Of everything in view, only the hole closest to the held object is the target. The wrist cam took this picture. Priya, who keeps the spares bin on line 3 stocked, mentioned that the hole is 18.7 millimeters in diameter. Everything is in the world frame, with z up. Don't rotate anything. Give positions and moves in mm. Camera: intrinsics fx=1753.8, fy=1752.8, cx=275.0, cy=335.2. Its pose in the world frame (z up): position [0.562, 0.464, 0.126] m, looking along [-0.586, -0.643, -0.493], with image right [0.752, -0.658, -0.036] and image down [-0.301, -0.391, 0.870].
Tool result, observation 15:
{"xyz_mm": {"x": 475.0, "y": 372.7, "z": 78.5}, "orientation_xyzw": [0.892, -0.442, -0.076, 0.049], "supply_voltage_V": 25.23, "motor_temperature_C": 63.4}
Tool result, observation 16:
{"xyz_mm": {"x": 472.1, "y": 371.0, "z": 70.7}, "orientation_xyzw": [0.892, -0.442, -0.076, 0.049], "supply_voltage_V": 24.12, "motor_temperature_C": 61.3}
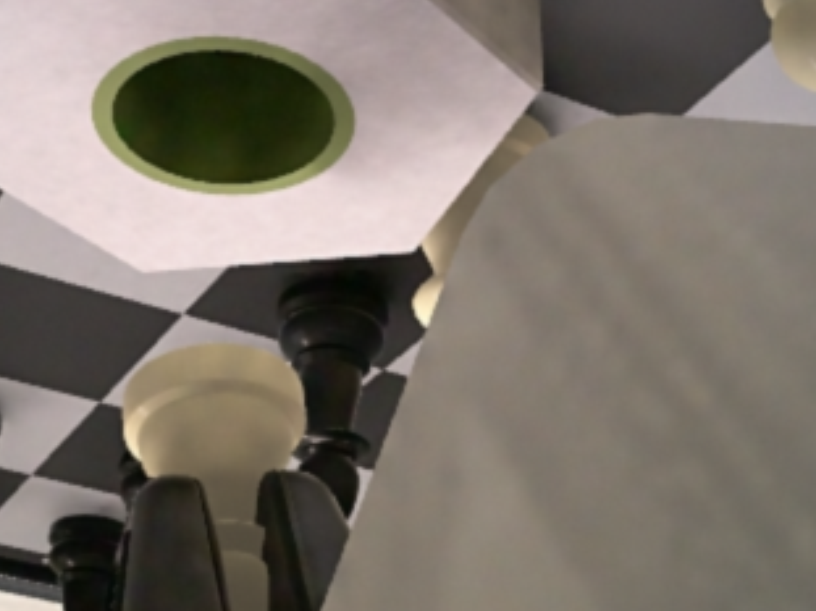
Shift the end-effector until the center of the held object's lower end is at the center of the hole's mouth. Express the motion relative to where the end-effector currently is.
{"x": 7.2, "y": 8.0, "z": -20.4}

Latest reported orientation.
[0.892, -0.442, -0.076, 0.049]

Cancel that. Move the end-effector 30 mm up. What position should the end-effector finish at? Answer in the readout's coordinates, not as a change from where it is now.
{"x": 472.1, "y": 371.0, "z": 100.7}

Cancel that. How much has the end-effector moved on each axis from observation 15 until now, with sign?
{"x": -2.9, "y": -1.7, "z": -7.8}
